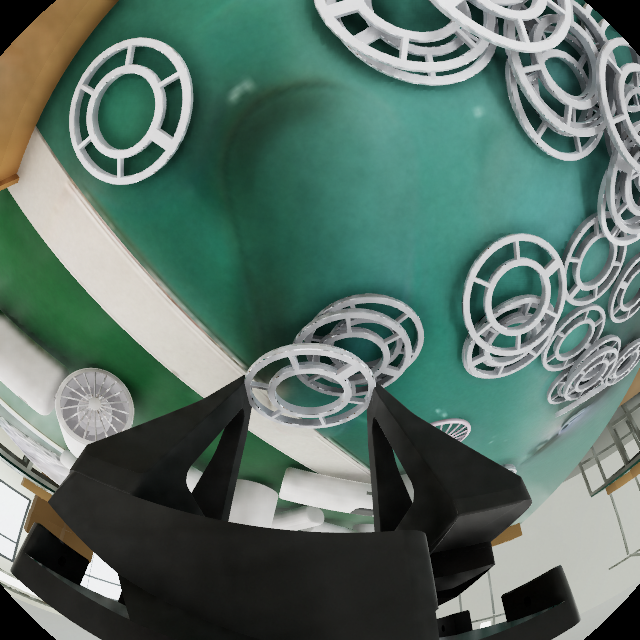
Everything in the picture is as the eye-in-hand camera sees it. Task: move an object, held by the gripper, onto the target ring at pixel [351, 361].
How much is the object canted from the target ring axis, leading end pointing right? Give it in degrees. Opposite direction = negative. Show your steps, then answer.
Leading end at (309, 387)
10 mm back along its center line: (309, 408)
If it were straight, that would be at (309, 408)
The difference has a component of 0.6 px right
At about 2.62 px/mm, that's 0.6 / 2.62 = 0.2 mm
Its rear end leans asin(0.2 / 10) = 1° that way, so its leading end points left
Final answer: -1
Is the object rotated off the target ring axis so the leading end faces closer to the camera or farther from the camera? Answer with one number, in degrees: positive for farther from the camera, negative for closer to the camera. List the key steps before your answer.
If it were straight, the object would be seen about 53° from end-on
It's seen about 52° from end-on
Its rear end leans 53 - 52 = 1° closer to the camera, so its leading end points farther from the camera
Final answer: +1
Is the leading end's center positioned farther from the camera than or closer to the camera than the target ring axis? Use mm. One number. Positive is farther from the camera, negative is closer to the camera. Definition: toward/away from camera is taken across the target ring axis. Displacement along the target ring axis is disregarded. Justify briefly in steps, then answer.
Leading end at (309, 387), target ring at (351, 361)
Gap along the axis ≈ 12.1 mm
Pushed straight on, it lands at (310, 365)
Its miss has a component of 3.0 px farther from the camera
Scale that way ≈ 1.56 px/mm
Offset = 3.0 / 1.56 = 1.9 mm
Final answer: +1.9
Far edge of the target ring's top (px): (349, 397)
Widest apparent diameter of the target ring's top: 123 px
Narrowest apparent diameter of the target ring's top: 84 px
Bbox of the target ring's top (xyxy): [290, 312, 412, 397]
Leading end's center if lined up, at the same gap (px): (353, 383)
